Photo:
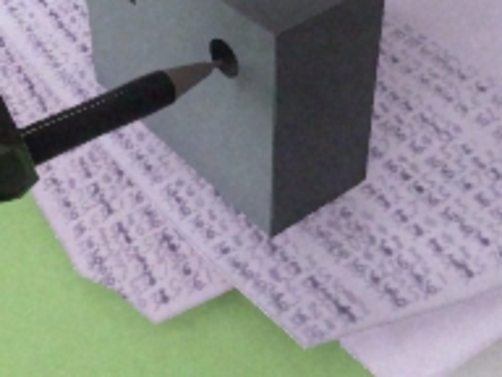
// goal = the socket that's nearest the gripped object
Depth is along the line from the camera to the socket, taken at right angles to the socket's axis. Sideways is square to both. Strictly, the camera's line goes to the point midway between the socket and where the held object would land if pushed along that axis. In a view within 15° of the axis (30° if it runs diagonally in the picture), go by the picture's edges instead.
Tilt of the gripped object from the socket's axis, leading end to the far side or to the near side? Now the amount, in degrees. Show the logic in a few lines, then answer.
If it were straight, the gripped object would be seen about 60° from end-on
It's seen about 55° from end-on
Its back end leans 60 - 55 = 5° to the near side, so its leading end points to the far side
So: 5 degrees to the far side
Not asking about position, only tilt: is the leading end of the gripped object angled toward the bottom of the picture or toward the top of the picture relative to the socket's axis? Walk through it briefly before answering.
Leading end at (221, 61)
30 mm back along its center line: (109, 111)
If it were straight, that would be at (108, 120)
The difference has a component of 7.0 px toward the top of the picture
At about 5.01 px/mm, that's 7.0 / 5.01 = 1.4 mm
Its back end leans asin(1.4 / 30) = 3° that way, so its leading end points toward the bottom of the picture
So: down
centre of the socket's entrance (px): (223, 58)
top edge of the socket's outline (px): (213, 38)
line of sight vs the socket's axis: 59 degrees
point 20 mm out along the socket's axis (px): (149, 96)
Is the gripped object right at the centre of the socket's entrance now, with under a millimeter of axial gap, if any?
yes
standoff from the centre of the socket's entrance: 0.7 mm
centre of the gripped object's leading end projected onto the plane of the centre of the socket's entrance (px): (224, 60)
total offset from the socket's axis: 0.5 mm
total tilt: 6 degrees
